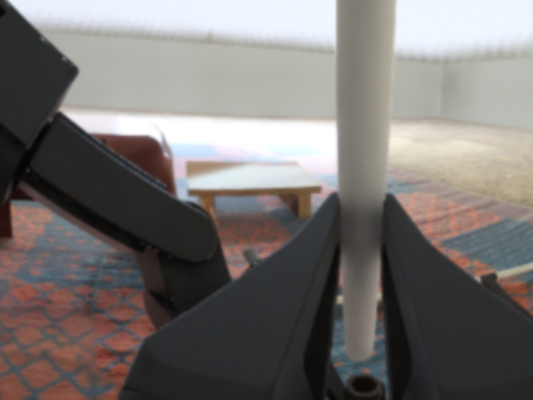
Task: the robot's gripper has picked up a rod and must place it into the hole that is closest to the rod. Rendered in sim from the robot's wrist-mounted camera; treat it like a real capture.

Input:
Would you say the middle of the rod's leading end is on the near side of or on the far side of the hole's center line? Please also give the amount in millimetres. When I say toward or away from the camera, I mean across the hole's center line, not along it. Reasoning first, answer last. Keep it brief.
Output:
Leading end at (359, 349), hole at (363, 384)
Gap along the axis ≈ 30.9 mm
Pushed straight in, it lands at (357, 388)
Its miss has a component of 4.3 px to the near side
Scale that way ≈ 1.23 px/mm
Offset = 4.3 / 1.23 = 3.5 mm
Final answer: 3.5 mm to the near side
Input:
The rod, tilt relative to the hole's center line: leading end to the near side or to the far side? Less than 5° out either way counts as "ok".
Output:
Far side
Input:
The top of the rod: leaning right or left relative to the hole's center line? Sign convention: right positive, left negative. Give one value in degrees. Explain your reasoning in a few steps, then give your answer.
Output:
Leading end at (359, 349)
50 mm back along its center line: (360, 300)
If it were straight, that would be at (363, 266)
The difference has a component of 1.1 px left
At about 2.46 px/mm, that's 1.1 / 2.46 = 0.4 mm
Its top leans asin(0.4 / 50) = 0° that way
Final answer: 0
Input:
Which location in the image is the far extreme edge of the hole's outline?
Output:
(364, 376)
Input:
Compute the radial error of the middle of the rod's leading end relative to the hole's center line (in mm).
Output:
4.9
